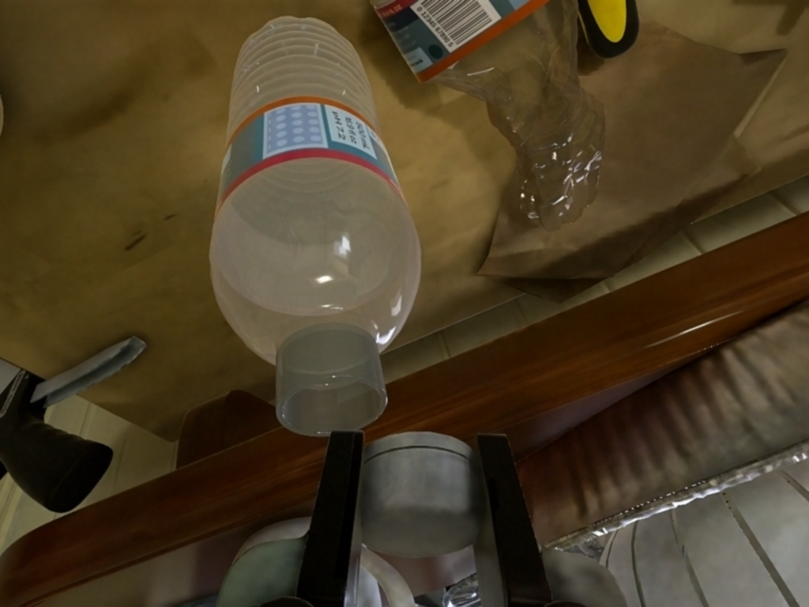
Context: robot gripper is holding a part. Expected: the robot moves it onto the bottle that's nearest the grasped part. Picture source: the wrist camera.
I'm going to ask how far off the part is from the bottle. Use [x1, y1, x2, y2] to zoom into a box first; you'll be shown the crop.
[150, 157, 600, 607]
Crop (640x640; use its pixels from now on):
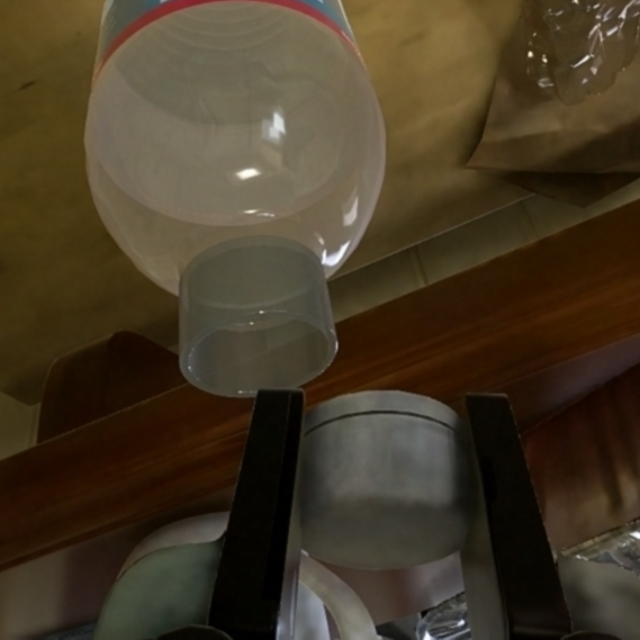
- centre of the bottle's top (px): (260, 358)
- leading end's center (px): (380, 436)
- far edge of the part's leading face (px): (381, 477)
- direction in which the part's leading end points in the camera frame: [-0.01, -0.67, 0.75]
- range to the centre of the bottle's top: 11.6 cm
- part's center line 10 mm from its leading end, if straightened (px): (394, 500)
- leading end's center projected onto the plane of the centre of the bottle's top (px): (361, 350)

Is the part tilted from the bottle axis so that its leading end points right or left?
right

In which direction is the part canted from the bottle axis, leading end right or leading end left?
right

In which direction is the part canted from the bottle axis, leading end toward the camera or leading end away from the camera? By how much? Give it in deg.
5.1° away

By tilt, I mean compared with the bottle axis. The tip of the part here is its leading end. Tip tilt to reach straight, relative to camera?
5.1° toward the camera.

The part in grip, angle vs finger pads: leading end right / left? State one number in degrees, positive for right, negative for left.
-1.0

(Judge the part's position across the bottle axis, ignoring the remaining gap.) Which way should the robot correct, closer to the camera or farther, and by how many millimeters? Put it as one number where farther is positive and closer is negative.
-3.0 mm

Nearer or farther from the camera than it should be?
farther
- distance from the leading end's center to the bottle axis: 17.2 mm
